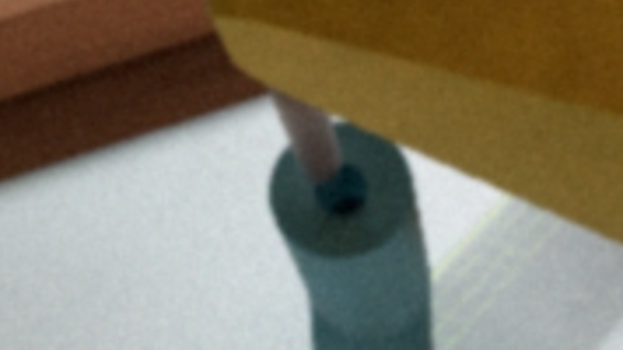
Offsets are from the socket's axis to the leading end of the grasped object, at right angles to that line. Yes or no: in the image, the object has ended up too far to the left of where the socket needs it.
Yes
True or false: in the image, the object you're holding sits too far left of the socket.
True
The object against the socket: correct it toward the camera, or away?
toward the camera
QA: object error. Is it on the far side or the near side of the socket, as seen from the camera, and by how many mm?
Far side, 2.7 mm
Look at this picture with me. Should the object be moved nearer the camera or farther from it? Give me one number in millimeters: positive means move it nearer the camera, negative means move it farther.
+2.7 mm
